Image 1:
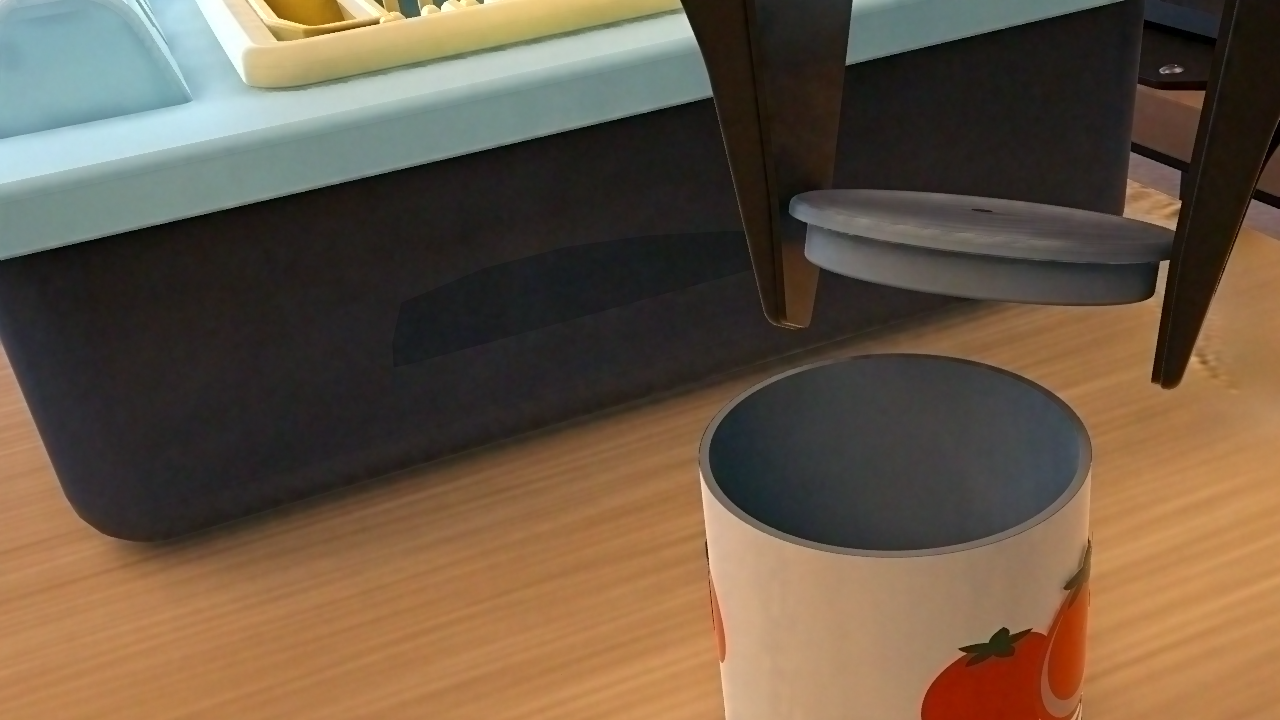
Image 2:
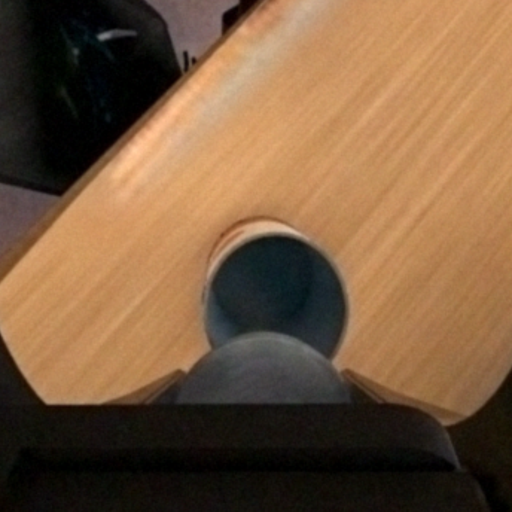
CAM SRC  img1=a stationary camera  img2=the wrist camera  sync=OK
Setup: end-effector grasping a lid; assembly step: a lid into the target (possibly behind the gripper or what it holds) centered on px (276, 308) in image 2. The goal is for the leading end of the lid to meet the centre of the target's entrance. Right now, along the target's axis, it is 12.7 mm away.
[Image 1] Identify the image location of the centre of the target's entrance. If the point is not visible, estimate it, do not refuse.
(890, 443)
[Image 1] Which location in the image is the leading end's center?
(974, 272)
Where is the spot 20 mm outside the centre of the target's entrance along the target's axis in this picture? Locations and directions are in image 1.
(885, 285)
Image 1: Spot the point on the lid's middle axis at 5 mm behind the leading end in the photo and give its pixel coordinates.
(980, 231)
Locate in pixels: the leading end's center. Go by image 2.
(263, 403)
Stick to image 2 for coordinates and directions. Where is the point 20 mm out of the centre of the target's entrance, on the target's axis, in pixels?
(284, 327)
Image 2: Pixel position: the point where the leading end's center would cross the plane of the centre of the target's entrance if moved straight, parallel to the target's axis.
(259, 384)
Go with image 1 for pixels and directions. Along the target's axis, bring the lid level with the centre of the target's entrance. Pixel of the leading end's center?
(974, 364)
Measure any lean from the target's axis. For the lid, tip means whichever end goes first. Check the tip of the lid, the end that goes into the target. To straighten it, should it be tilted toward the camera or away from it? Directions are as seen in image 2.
Away from it
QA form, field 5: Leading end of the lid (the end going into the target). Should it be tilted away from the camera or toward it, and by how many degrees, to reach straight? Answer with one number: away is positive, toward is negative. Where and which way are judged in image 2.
16°
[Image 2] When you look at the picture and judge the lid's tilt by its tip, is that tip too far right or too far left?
The tip is too far right.
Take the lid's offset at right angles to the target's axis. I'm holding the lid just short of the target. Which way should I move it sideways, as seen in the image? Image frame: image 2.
Right.
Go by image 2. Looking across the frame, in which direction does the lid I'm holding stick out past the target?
To the left.
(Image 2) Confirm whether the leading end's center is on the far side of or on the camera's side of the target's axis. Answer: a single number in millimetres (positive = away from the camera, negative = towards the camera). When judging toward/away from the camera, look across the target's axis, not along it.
18.3
